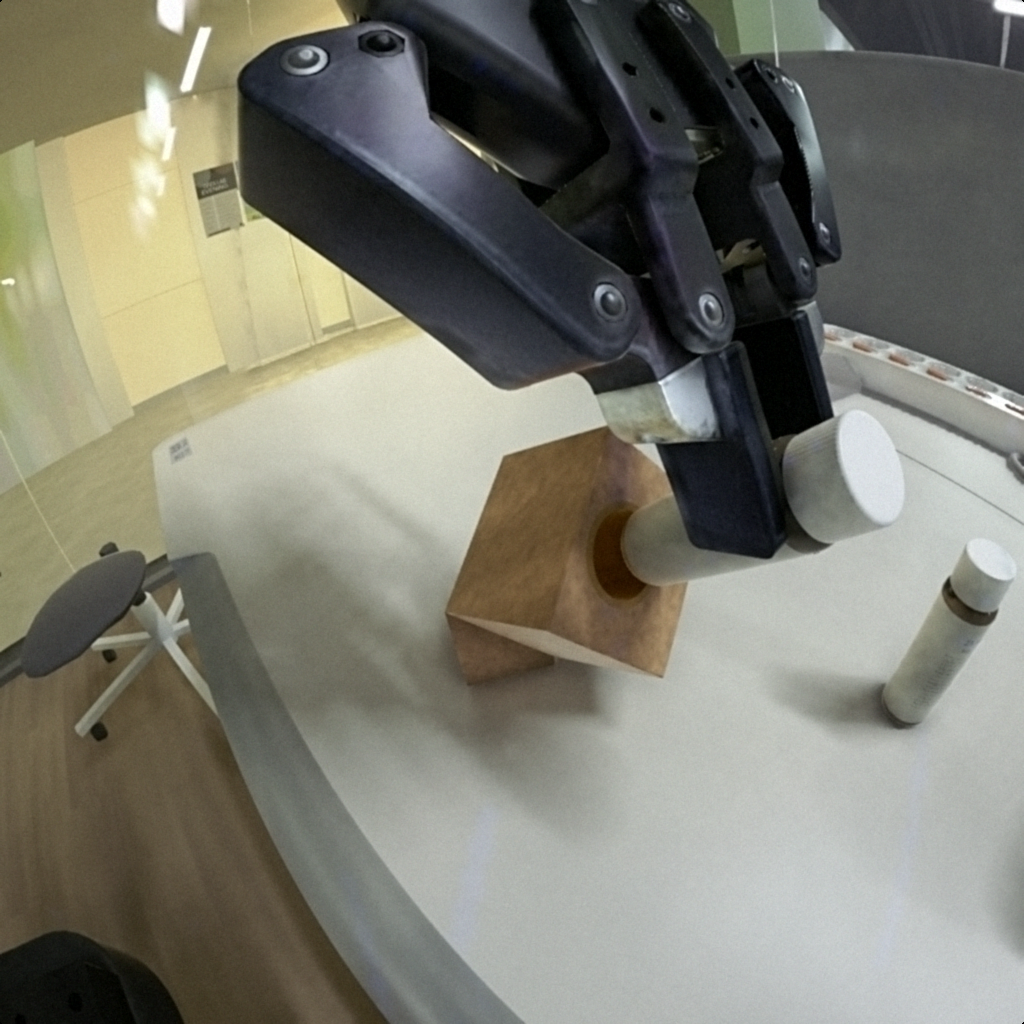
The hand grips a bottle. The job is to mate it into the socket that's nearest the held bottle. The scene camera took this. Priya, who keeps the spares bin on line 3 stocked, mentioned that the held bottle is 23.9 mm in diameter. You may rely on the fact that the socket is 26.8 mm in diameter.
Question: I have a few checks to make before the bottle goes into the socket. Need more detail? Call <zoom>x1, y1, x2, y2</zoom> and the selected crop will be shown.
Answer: <zoom>574, 290, 1024, 740</zoom>
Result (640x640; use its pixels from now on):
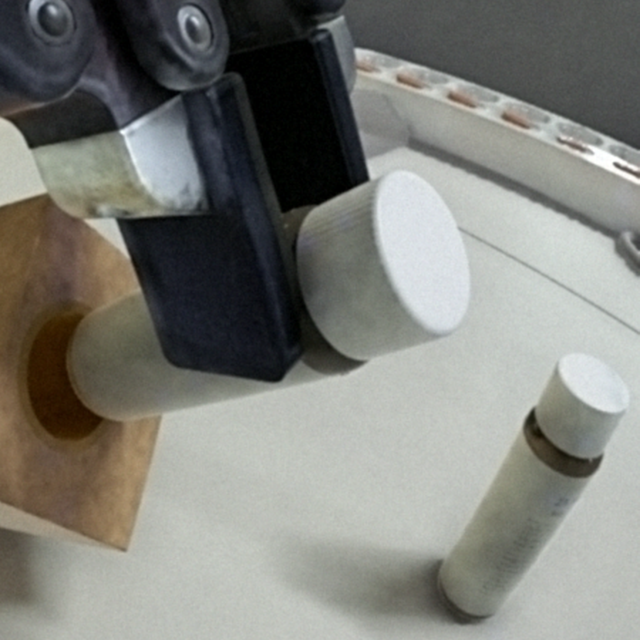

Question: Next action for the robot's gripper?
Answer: Tilt the bottle's rear end 8° toward the bottom of the picture and 20° to the far side, pivoting on its leading end. Shift the bottle 2.3 mm toward the bottom of the picture and 5.9 mm to the near side. Then slide it straight in.
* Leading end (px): (113, 364)
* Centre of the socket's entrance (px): (72, 376)
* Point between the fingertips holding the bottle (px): (286, 313)
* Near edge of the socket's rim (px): (26, 378)
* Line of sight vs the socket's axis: 48°
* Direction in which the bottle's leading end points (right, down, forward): [-0.26, 0.23, 0.94]
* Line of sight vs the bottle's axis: 33°
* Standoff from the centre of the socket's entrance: 6.2 mm
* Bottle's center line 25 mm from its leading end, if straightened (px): (217, 360)
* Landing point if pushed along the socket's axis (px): (91, 365)
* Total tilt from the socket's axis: 22°
